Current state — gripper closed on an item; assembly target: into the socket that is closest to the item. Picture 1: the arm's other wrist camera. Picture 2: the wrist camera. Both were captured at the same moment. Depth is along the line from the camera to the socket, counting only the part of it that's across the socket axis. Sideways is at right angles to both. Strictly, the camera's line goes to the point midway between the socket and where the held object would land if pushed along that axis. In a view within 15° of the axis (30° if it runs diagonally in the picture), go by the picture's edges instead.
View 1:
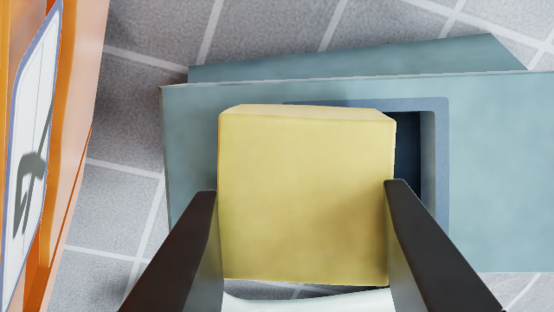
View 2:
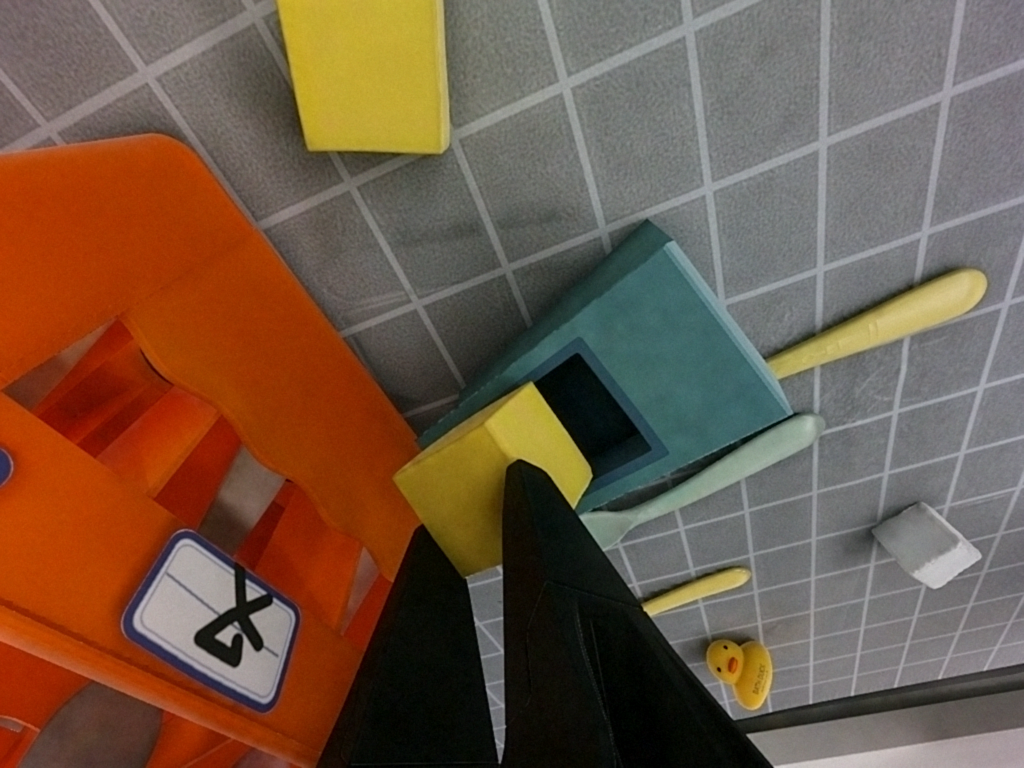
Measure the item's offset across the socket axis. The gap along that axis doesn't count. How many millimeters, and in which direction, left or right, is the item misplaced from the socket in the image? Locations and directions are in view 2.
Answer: 8.2 mm, left
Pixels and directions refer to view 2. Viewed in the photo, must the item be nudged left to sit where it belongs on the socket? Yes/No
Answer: No
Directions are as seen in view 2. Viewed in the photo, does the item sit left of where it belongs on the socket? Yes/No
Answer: Yes
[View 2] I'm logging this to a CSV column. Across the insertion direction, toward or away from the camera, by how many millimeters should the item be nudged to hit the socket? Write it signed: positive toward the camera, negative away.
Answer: 14.0
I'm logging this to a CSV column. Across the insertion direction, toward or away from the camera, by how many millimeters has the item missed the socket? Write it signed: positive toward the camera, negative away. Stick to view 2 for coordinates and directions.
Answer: -14.0
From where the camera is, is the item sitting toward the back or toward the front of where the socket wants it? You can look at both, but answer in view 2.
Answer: back
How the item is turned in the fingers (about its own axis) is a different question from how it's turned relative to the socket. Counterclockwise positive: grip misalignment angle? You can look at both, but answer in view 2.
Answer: -6°
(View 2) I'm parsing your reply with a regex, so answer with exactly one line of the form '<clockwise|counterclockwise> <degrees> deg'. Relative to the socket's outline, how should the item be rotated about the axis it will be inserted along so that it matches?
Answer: counterclockwise 4 deg
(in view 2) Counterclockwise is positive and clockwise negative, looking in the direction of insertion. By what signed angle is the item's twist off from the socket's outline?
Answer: -4°
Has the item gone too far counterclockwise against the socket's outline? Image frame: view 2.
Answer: No
